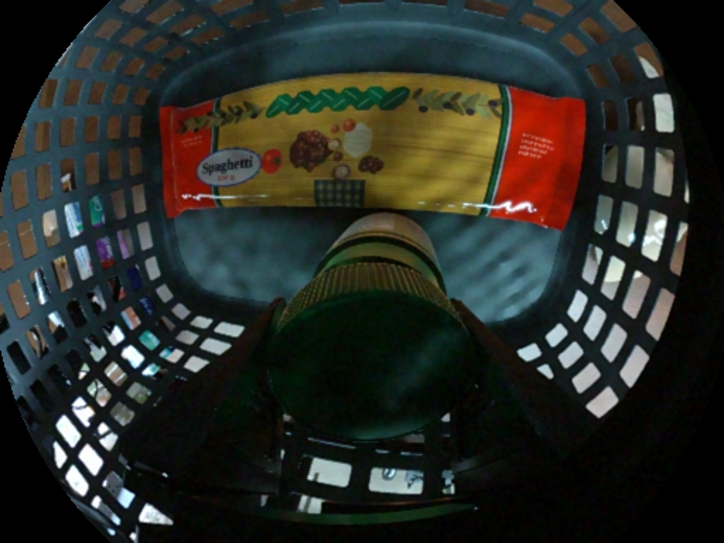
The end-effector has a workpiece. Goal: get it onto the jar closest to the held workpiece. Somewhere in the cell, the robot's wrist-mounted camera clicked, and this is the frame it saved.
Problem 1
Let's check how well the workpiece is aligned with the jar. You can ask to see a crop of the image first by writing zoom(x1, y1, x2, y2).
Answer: zoom(170, 190, 490, 510)
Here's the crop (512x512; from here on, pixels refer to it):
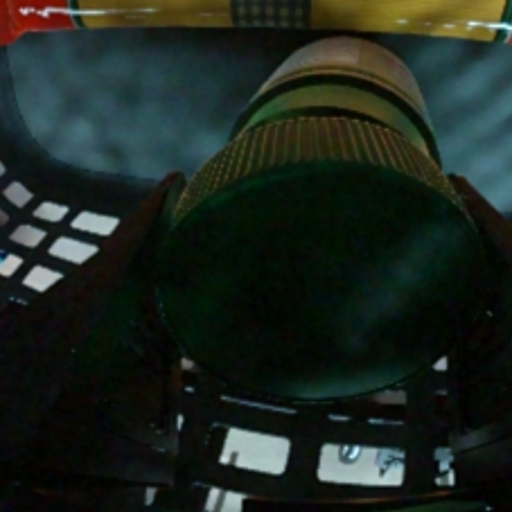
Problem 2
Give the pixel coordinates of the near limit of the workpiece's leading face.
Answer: [344, 117]
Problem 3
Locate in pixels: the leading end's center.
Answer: [318, 255]
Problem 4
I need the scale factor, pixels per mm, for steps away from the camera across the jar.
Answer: 3.1
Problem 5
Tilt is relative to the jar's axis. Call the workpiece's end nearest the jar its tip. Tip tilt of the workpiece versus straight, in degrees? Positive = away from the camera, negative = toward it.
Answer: +4°
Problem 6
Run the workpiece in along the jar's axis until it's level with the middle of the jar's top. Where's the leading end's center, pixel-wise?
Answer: [326, 218]
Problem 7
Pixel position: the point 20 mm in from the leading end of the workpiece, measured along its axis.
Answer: [323, 319]
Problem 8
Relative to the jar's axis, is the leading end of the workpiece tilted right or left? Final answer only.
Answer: left
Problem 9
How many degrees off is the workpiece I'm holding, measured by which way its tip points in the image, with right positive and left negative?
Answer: -10°
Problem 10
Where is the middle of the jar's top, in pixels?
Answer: [324, 215]
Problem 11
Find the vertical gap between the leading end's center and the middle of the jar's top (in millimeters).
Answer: 15.2 mm
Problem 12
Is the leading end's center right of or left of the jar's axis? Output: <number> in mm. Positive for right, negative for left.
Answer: 0.6
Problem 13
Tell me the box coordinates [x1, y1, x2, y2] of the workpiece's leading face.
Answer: [174, 117, 458, 346]
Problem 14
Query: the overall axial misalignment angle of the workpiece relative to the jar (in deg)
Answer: 10 deg
